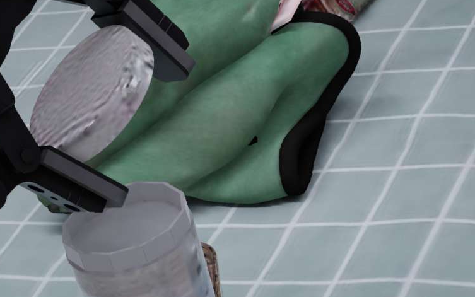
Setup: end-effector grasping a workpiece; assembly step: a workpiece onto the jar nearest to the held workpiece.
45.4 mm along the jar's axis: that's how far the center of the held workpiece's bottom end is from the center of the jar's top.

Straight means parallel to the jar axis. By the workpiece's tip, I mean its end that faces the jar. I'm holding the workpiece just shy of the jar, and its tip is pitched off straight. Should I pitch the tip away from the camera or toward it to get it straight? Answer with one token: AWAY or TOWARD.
TOWARD

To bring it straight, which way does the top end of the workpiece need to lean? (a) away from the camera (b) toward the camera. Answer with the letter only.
a

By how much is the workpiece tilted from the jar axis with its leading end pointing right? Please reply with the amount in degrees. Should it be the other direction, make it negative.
+30.6

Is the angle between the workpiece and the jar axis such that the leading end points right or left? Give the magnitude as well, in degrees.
right, 30.6 degrees

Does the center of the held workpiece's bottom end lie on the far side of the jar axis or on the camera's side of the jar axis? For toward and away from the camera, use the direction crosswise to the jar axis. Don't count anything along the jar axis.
far side

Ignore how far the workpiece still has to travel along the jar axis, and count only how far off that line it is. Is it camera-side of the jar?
No.
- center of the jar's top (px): (123, 217)
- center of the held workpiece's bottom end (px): (101, 103)
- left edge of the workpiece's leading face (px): (50, 154)
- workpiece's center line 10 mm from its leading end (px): (81, 88)
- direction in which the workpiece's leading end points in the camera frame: [0.70, 0.52, 0.48]
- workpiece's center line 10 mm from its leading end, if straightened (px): (93, 79)
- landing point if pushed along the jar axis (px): (135, 206)
